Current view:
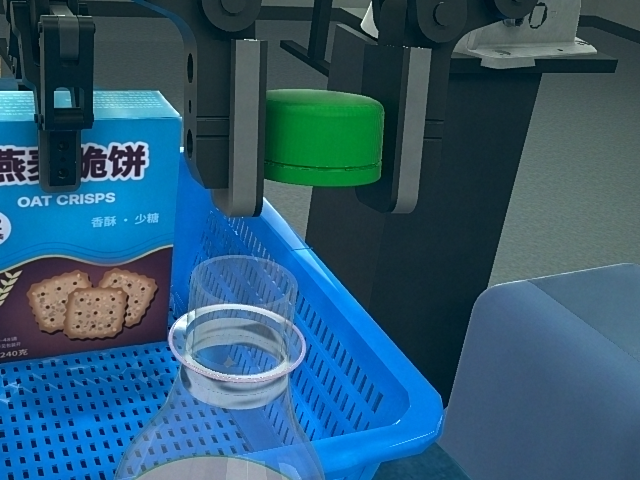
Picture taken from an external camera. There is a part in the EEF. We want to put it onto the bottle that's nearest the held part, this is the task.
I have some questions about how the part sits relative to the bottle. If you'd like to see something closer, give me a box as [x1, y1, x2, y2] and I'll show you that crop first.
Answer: [70, 20, 430, 380]
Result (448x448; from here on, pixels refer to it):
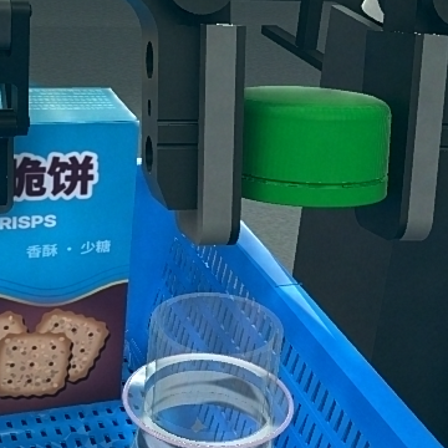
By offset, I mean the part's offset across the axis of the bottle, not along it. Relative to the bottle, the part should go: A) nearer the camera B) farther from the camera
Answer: A
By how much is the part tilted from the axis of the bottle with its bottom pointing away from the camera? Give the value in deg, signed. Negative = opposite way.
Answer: -10
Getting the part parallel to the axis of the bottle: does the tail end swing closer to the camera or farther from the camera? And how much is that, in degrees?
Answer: 10° closer
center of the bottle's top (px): [217, 324]
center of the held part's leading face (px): [303, 189]
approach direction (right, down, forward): [-0.14, 0.89, 0.44]
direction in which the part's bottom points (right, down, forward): [-0.07, 0.96, 0.27]
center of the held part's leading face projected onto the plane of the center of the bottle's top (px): [285, 312]
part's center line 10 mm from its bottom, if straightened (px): [310, 137]
